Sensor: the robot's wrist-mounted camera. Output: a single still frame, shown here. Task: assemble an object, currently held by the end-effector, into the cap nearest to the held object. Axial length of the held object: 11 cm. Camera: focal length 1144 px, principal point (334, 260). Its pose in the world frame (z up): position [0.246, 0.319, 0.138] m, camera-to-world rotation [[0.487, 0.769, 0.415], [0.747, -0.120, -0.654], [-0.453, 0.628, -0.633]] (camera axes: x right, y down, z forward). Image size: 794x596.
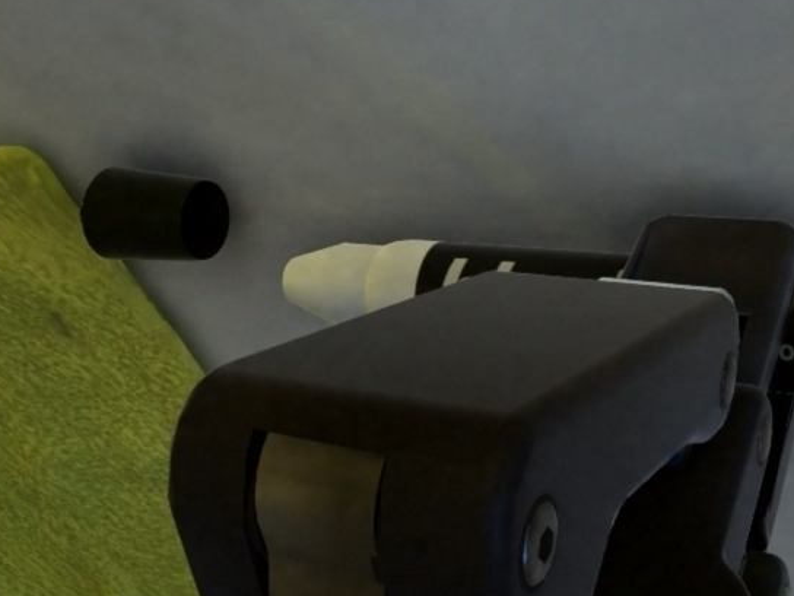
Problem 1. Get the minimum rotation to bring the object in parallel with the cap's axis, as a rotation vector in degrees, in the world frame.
[0, 0, -1]
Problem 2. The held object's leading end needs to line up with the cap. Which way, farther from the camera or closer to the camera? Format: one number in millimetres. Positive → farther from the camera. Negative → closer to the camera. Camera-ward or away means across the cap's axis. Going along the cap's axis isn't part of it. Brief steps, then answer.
Leading end at (295, 279), cap at (204, 220)
Gap along the axis ≈ 20.5 mm
Pushed straight in, it lands at (204, 269)
Its miss has a component of 4.3 px farther from the camera
Scale that way ≈ 3.33 px/mm
Offset = 4.3 / 3.33 = 1.3 mm
Answer: -1.3
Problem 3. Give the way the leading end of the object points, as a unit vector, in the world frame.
[-0.25, -0.97, 0.00]
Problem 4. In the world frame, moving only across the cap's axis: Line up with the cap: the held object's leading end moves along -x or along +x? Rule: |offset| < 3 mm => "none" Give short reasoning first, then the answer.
Move down in the image ≈ -9.2 mm, along [0.72, -0.19, 0.67]
Move farther from the camera ≈ -1.3 mm, along [0.64, -0.17, -0.75]
x: -9.2 × 0.72 + -1.3 × 0.64 = -7.5 mm
Answer: -x
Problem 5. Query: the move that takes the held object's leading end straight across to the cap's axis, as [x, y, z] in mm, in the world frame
[-7.5, 2.0, -5.2]
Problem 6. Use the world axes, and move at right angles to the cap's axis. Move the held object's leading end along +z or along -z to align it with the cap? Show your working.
Move down in the image ≈ -9.2 mm, along [0.72, -0.19, 0.67]
Move farther from the camera ≈ -1.3 mm, along [0.64, -0.17, -0.75]
z: -9.2 × 0.67 + -1.3 × -0.75 = -5.2 mm
Answer: -z
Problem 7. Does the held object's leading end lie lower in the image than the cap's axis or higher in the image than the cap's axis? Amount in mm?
lower, 9.2 mm
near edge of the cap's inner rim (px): (179, 217)
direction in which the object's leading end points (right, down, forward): [-0.85, -0.07, 0.53]
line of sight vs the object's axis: 56°
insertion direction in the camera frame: [-0.85, -0.08, 0.52]
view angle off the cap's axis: 52°
